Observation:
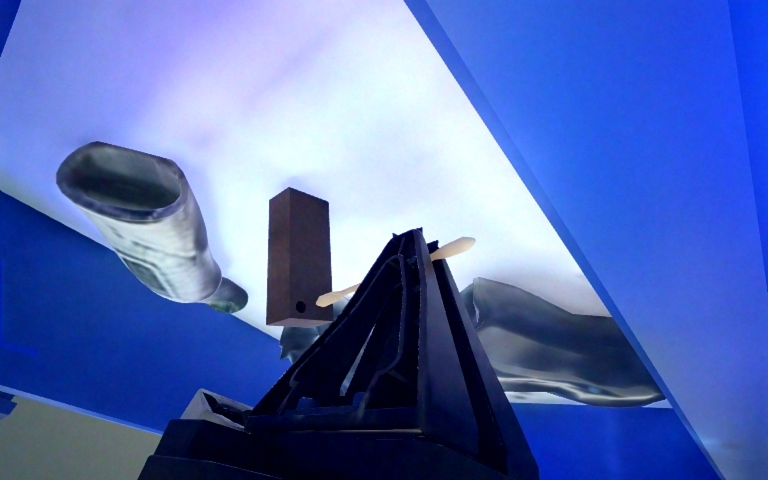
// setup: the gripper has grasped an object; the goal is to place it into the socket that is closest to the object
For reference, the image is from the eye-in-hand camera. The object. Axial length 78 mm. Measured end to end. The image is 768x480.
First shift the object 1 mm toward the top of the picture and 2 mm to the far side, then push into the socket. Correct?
No. Swing the object's rear end 3° toward the bottom of the picture and 2° to the near side, pivoting on its leading end. Then make that move, and guide it straight in.
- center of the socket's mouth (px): (300, 307)
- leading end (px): (317, 303)
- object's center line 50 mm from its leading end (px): (406, 267)
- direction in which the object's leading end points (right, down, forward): [-0.75, 0.36, 0.56]
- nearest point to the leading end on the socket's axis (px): (320, 300)
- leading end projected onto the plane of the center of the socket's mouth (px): (297, 309)
